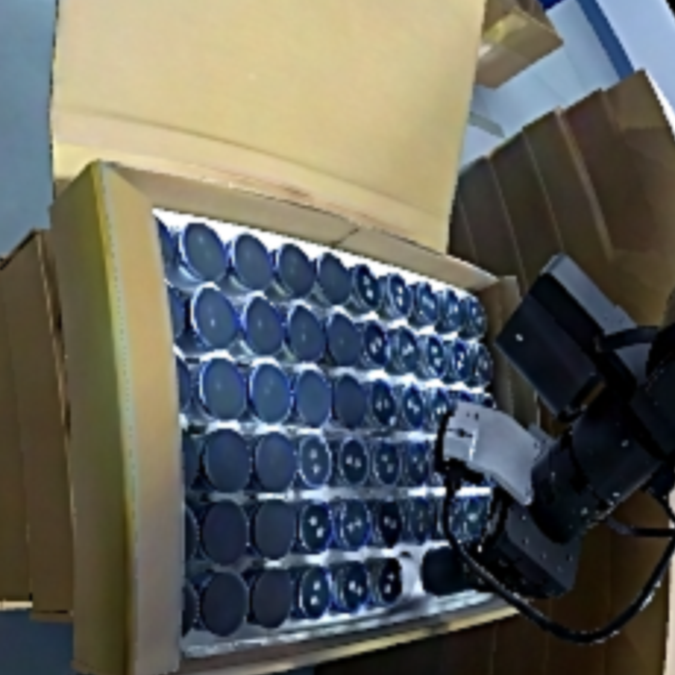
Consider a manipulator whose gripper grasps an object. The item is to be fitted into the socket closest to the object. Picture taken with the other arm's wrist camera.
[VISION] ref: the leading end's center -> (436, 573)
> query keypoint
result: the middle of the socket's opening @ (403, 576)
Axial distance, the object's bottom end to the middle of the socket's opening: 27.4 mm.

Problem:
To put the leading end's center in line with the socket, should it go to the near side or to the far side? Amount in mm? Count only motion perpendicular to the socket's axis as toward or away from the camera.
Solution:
Unclear from this view: somewhere between 15 mm to the near side and 4 mm to the far side. I'd look again from closer, or from another side.
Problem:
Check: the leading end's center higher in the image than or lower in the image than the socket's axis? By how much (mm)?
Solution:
Unclear from this view: probably between 10 mm higher and 0 mm. I'd look again from closer, or from another side.
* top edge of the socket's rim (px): (405, 551)
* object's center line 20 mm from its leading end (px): (454, 568)
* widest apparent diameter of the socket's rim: 50 px
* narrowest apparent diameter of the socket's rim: 26 px
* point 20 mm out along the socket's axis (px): (421, 577)
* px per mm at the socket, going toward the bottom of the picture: 1.3
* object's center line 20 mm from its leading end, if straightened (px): (455, 574)
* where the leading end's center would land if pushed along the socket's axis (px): (412, 571)
